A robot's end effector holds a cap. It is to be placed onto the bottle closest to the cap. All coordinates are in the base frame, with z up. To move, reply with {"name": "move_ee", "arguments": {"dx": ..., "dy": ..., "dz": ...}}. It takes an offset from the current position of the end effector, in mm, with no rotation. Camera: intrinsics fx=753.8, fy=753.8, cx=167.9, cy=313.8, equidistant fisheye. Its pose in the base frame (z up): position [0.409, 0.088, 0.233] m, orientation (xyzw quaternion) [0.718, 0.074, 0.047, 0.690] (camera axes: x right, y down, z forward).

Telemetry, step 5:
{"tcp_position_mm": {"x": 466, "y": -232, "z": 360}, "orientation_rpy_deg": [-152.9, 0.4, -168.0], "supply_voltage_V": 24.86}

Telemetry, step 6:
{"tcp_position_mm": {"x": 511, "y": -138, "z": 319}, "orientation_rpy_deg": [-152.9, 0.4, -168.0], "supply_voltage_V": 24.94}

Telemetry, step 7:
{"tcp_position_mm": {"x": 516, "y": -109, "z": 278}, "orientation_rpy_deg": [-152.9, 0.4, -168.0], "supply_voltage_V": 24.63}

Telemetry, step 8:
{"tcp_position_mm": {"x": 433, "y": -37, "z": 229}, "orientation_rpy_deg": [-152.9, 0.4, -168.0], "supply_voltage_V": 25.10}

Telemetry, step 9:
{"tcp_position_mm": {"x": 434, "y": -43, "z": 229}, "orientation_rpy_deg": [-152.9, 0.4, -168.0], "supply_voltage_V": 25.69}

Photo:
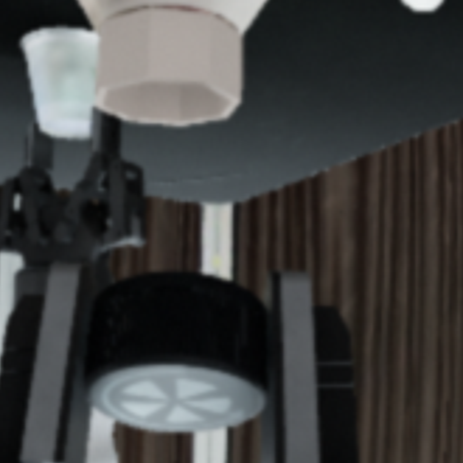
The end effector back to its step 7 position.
{"name": "move_ee", "arguments": {"dx": 82, "dy": -66, "dz": 49}}
